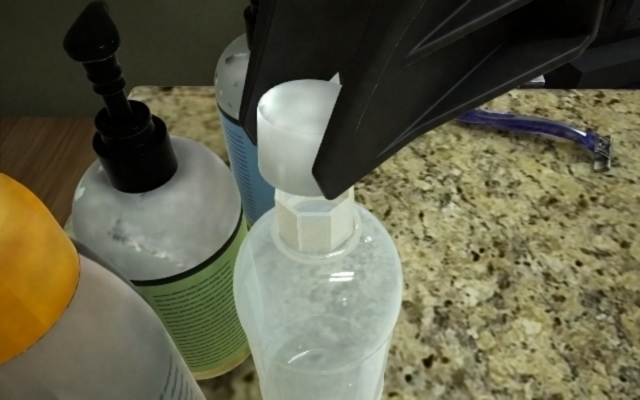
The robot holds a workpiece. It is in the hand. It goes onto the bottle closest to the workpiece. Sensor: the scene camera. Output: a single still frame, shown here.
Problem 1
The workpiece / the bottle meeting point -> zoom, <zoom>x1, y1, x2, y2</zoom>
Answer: <zoom>270, 60, 450, 240</zoom>
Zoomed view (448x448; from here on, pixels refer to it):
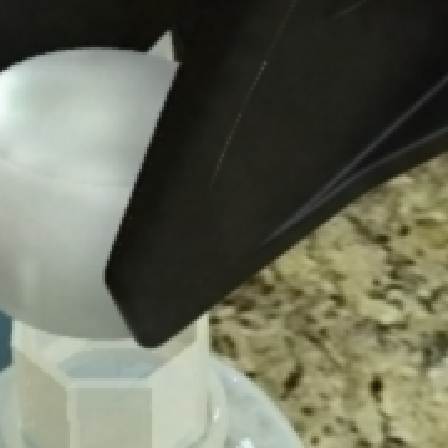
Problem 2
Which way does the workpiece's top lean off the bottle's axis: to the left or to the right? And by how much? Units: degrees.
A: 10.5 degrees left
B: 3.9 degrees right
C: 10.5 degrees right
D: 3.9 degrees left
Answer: B
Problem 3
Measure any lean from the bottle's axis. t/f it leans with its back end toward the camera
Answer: false
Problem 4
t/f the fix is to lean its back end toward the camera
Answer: true
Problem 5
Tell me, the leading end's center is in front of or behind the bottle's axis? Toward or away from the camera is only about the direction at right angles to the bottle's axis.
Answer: Behind
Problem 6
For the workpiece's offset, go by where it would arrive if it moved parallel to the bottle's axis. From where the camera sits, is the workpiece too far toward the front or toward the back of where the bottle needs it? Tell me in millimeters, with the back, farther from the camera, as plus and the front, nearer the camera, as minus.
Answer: +4.3 mm
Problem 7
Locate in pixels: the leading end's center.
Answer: (100, 259)
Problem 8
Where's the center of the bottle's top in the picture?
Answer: (111, 314)
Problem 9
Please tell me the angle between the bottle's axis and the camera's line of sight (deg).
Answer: 43.3
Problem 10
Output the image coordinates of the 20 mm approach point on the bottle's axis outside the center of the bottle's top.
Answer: (106, 177)
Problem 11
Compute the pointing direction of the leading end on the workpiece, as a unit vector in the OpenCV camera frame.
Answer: [-0.05, 0.77, 0.64]
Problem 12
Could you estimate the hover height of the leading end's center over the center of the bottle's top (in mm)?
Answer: 4.4
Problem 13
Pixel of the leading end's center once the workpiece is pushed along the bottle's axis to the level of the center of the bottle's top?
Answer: (101, 287)
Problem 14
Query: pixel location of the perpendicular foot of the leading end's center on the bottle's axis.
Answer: (110, 286)
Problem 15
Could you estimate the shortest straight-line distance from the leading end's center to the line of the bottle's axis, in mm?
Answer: 4.4
